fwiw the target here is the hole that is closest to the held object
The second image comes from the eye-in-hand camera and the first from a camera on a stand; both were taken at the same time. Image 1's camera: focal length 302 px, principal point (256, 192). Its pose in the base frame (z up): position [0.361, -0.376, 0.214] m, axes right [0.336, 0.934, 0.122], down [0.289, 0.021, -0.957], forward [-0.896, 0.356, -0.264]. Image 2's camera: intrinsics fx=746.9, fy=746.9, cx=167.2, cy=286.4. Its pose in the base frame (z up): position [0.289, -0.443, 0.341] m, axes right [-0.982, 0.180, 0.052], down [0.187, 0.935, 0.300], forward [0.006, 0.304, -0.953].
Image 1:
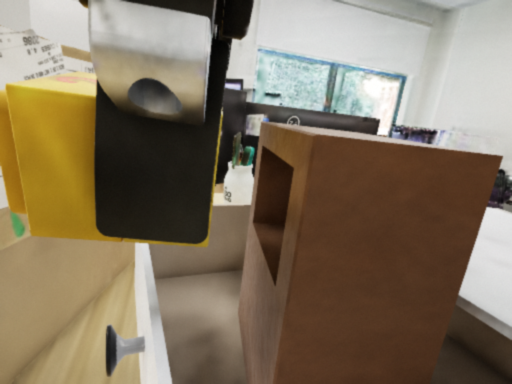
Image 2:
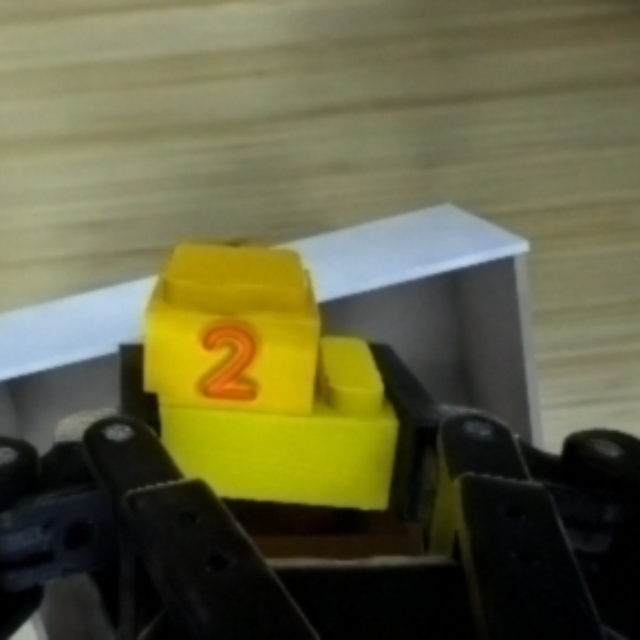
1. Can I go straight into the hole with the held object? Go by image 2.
No. Roll the held object 10 degrees anticlockwise, as seen from its tail end. Move the held object 6.1 mm to the right and 18.6 mm further from the camera. Then guide it straight in.
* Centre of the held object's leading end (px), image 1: (215, 153)
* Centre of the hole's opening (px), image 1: (267, 202)
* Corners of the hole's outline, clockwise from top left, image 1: (262, 145), (294, 167), (275, 287), (252, 223)
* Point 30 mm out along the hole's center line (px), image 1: (178, 196)
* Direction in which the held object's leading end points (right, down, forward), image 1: [0.98, 0.10, 0.17]
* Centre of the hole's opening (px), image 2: (285, 492)
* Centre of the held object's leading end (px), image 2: (261, 458)
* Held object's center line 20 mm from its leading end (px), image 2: (268, 373)
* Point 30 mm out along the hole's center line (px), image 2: (295, 380)
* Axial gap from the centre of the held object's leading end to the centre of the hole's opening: 19.4 mm
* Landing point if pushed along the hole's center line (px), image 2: (255, 535)
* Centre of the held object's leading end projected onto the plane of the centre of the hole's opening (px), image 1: (281, 160)
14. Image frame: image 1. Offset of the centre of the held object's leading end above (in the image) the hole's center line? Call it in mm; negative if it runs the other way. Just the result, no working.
13.9
